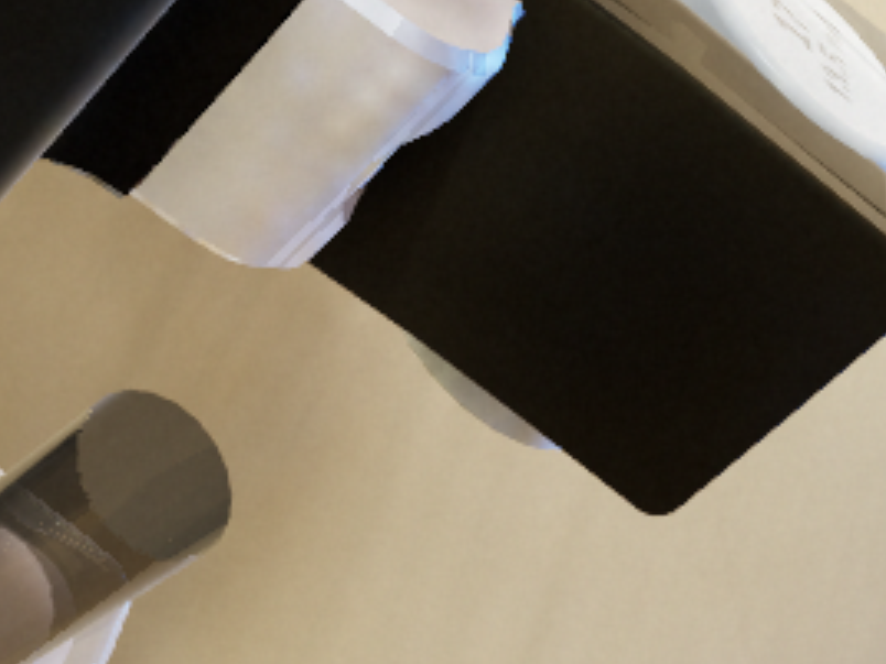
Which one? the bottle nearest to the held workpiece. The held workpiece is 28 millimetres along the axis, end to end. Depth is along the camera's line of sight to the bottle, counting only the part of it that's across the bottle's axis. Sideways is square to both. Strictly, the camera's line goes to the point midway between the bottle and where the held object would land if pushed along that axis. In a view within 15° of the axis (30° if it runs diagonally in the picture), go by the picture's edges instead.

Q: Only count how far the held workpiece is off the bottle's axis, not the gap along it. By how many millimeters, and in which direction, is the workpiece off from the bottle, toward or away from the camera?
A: 5 mm away from the camera

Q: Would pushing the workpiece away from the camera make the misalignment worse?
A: Yes

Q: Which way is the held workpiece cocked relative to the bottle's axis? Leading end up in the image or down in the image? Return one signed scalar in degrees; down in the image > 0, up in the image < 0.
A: 8

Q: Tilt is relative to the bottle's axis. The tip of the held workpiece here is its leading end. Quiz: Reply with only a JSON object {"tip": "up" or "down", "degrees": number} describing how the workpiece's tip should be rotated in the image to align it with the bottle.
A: {"tip": "up", "degrees": 8}

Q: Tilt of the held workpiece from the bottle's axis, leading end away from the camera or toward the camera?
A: Toward

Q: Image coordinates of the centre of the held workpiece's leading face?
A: (484, 340)

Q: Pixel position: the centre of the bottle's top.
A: (155, 473)

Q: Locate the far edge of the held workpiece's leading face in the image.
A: (534, 309)

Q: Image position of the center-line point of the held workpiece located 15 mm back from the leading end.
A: (656, 187)

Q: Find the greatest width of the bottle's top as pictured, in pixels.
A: 188 px

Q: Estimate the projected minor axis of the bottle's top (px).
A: 138 px

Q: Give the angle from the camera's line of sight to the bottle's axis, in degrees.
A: 42 degrees

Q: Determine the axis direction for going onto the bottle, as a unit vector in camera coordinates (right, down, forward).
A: [-0.53, 0.40, 0.74]

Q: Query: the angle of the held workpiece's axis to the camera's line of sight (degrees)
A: 64 degrees

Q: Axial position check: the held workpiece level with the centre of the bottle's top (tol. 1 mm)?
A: No

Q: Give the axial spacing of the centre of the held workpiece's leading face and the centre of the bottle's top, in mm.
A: 27 mm

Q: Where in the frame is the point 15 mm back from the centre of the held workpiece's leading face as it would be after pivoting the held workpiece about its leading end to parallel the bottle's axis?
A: (654, 230)

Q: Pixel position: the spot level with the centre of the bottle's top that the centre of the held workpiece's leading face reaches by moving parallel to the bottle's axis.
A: (240, 498)
